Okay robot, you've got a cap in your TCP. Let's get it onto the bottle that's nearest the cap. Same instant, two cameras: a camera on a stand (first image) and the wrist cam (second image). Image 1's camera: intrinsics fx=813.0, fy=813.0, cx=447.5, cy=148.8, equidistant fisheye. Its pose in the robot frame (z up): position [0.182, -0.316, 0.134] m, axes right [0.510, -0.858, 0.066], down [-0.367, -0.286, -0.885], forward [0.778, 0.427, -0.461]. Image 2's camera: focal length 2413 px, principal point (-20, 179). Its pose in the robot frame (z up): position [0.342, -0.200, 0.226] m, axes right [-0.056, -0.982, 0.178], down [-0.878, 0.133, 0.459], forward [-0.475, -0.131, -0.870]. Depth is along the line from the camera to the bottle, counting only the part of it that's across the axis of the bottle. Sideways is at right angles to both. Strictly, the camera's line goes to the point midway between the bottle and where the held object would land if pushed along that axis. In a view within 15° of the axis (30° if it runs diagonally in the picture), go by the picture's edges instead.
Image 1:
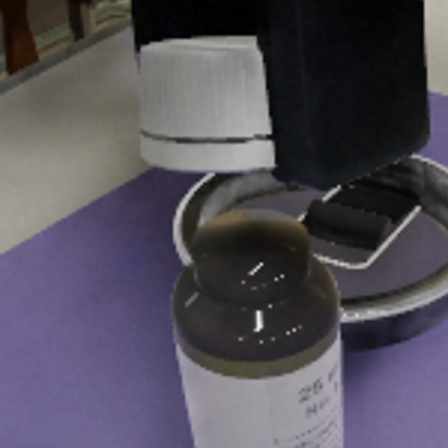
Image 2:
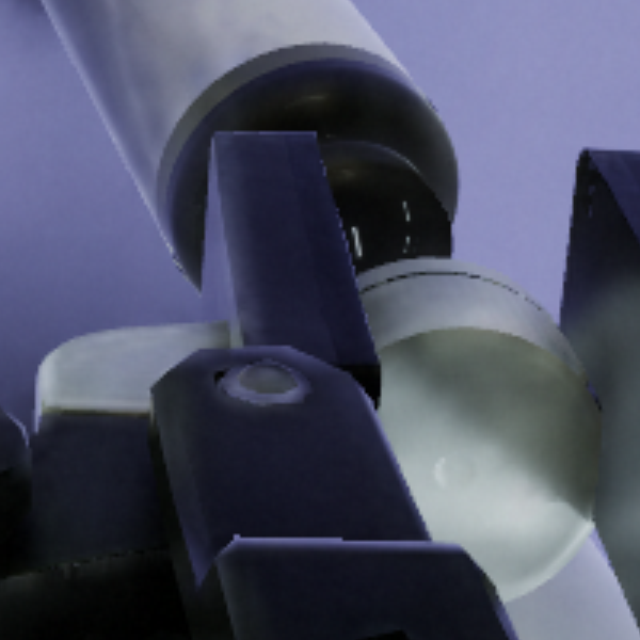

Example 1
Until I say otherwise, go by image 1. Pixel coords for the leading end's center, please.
(229, 152)
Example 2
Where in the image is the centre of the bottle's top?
(250, 240)
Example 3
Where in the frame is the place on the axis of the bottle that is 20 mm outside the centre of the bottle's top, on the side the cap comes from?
(241, 103)
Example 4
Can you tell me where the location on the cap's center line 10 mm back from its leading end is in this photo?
(226, 71)
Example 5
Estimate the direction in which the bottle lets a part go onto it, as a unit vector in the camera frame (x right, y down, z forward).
[-0.07, 0.89, 0.46]
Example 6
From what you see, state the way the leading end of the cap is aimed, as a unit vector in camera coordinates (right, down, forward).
[-0.01, 0.98, 0.21]
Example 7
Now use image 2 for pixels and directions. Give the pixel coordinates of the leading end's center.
(423, 398)
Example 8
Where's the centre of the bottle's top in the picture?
(353, 261)
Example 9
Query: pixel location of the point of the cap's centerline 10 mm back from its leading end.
(447, 453)
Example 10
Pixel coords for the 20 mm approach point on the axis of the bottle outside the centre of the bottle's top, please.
(443, 402)
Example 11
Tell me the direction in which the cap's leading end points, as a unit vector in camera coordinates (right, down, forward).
[0.01, -0.29, 0.96]
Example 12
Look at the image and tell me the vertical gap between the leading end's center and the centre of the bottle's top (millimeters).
15 mm
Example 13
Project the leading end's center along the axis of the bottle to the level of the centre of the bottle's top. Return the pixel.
(359, 295)
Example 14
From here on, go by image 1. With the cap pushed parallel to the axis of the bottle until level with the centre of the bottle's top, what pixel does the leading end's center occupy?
(237, 252)
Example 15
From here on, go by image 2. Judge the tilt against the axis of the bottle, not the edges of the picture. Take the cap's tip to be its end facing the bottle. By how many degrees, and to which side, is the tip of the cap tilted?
4° to the right
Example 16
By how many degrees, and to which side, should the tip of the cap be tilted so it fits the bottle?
4° to the left
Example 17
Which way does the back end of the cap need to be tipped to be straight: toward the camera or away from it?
The back end needs to be tipped away from the camera.
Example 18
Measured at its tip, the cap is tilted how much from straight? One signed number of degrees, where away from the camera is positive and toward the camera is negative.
+15°
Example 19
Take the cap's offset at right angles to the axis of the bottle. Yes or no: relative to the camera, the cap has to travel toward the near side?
Yes
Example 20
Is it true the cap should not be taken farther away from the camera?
Yes
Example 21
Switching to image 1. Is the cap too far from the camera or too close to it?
Too close to the camera, by 3 mm.
